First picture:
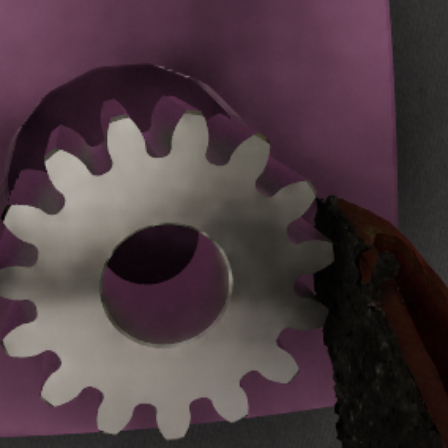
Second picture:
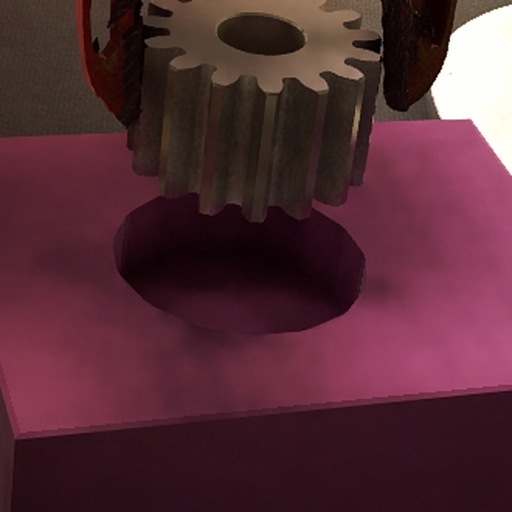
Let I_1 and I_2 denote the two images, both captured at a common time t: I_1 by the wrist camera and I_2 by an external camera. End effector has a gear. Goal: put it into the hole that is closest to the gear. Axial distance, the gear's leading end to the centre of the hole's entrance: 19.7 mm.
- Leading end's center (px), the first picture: (147, 235)
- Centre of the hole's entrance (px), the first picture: (133, 198)
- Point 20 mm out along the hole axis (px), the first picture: (141, 222)
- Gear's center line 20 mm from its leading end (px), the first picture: (162, 275)
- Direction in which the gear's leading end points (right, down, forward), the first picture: [-0.05, -0.05, 1.00]
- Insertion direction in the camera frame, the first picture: [-0.03, -0.03, 1.00]
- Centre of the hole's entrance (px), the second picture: (241, 256)
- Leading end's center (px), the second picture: (246, 158)
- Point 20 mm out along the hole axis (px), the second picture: (254, 163)
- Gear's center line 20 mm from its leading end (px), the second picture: (258, 58)
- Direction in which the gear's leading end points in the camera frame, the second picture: [-0.13, 0.83, 0.53]
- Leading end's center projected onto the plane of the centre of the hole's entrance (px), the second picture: (233, 249)
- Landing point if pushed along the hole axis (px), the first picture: (139, 209)

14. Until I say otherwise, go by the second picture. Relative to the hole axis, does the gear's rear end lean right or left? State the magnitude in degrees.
Left, 1°

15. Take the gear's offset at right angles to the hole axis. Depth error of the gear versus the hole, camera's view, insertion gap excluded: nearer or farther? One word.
farther

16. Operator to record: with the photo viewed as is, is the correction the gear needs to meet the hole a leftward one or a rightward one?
Rightward

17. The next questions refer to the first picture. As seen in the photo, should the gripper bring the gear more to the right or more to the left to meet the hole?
It should bring it more to the left.
